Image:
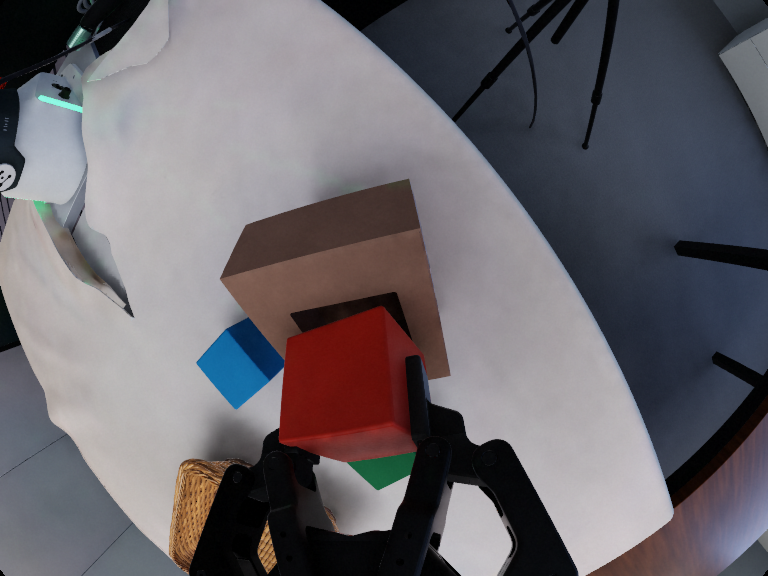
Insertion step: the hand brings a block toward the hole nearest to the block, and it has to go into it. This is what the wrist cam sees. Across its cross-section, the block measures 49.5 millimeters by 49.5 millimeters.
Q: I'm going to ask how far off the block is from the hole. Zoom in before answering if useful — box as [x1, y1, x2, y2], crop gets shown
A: [180, 260, 440, 520]
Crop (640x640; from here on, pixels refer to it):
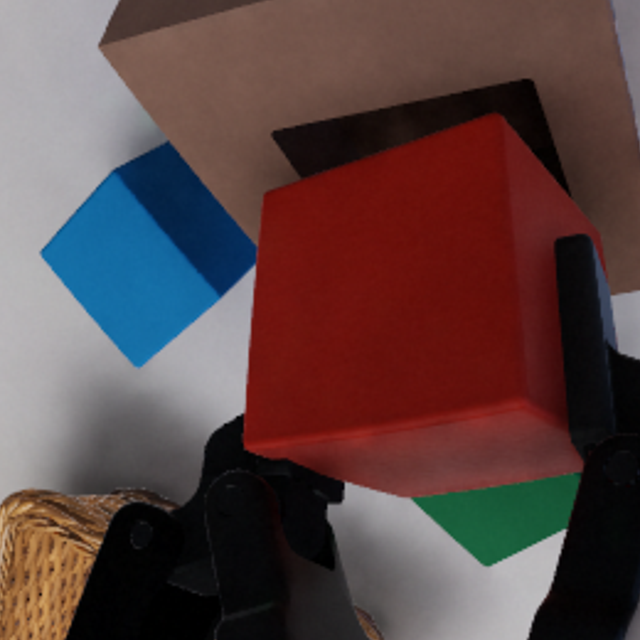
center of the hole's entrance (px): (437, 188)
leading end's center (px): (439, 213)
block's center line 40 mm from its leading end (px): (448, 411)
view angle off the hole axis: 53 deg
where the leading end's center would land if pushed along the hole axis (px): (440, 188)
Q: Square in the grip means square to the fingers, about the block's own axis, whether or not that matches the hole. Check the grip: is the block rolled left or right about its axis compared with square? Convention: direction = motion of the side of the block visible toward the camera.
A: left
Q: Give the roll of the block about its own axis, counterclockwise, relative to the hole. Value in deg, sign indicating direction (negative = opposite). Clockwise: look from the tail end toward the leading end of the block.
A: 11
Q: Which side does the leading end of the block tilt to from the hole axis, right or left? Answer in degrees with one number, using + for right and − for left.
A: -2
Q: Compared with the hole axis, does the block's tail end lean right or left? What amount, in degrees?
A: right, 2 deg
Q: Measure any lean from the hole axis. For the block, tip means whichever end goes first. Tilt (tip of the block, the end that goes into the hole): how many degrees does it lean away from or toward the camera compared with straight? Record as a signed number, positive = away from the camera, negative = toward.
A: -5°
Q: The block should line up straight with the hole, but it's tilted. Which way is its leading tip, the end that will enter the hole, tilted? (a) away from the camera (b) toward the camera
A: b
